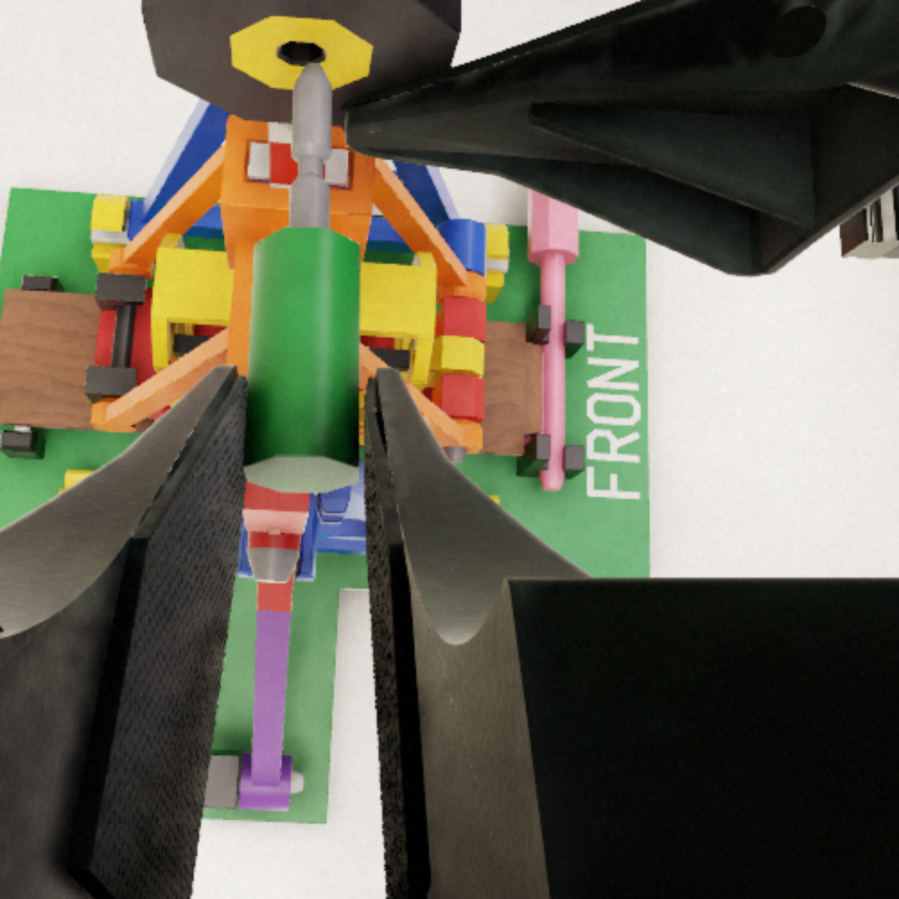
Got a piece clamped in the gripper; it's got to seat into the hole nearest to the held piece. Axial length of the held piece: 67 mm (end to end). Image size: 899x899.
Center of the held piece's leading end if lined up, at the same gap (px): (300, 73)
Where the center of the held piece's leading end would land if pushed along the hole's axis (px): (314, 49)
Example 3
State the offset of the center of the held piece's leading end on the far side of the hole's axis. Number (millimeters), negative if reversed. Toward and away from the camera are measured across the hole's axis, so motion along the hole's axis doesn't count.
-2.2
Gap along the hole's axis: 3.2 mm
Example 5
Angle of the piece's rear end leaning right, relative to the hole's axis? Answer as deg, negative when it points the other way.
1
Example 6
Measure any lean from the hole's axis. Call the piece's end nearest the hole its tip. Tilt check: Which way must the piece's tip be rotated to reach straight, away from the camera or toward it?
The tip must be rotated 10° toward the camera.
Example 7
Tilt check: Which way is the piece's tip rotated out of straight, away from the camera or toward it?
The tip is rotated 10° away from the camera.
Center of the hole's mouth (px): (301, 55)
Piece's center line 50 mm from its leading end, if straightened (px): (300, 379)
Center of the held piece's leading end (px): (313, 67)
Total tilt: 10 degrees
